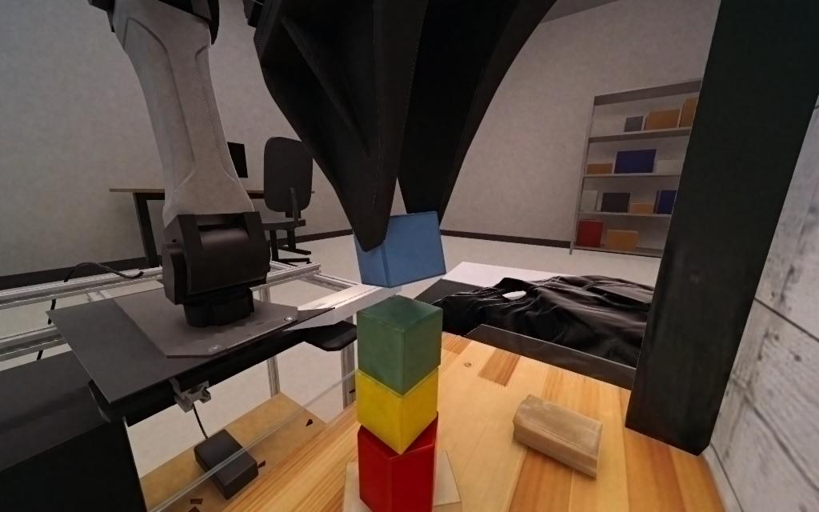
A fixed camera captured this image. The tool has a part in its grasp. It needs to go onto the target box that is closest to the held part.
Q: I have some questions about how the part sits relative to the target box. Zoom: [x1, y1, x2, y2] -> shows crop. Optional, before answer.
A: [310, 170, 510, 370]
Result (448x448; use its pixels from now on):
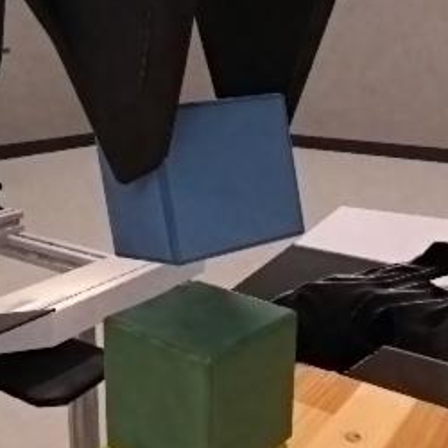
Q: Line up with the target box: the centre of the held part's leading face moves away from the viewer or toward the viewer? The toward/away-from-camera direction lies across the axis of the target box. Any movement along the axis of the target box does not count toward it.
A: toward
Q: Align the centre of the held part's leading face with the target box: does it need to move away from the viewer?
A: no
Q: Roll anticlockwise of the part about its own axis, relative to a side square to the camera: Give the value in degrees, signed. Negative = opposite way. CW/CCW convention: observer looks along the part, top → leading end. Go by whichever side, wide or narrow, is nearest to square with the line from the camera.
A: 27
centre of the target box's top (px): (202, 313)
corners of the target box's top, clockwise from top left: (101, 316), (198, 277), (299, 310), (208, 361)
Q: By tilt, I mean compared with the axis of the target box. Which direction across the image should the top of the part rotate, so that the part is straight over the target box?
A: Right
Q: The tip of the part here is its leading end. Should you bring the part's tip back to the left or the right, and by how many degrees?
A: The left, 10°
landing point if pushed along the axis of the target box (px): (206, 310)
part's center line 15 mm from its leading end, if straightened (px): (206, 174)
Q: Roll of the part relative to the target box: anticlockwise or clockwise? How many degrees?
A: 19° clockwise
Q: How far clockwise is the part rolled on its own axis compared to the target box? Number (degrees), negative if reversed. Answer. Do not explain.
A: 19
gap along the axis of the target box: 1.37 cm
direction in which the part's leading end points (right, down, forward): [0.16, 0.99, 0.05]
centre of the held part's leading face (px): (206, 246)
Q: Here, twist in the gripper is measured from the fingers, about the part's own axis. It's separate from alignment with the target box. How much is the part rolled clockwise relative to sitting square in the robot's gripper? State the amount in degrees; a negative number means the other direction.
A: 15
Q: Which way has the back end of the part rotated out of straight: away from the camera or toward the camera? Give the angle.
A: Away from the camera, 10°
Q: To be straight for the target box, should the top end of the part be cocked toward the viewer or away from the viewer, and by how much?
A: Toward the viewer, 10°
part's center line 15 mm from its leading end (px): (194, 173)
